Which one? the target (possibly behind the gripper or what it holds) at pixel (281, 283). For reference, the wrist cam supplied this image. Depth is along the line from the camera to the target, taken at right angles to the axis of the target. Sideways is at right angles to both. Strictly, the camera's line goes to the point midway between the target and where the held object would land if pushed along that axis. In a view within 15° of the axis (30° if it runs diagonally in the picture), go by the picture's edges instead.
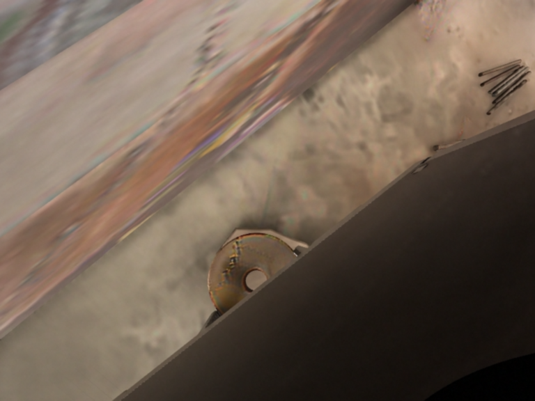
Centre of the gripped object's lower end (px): [256, 279]
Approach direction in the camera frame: [-0.21, -0.01, 0.98]
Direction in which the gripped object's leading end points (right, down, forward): [-0.09, 0.01, 1.00]
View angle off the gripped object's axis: 19°
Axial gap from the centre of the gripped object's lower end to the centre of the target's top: 37.6 mm
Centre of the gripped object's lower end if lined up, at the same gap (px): [294, 301]
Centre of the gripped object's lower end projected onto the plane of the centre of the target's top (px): [249, 265]
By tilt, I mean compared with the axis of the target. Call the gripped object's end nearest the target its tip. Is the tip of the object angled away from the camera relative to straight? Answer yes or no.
yes
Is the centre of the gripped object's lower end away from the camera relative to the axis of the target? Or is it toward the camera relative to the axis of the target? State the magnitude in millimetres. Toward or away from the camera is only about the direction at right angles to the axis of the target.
Toward, 31.6 mm
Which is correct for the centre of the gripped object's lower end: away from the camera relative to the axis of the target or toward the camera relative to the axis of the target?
Toward
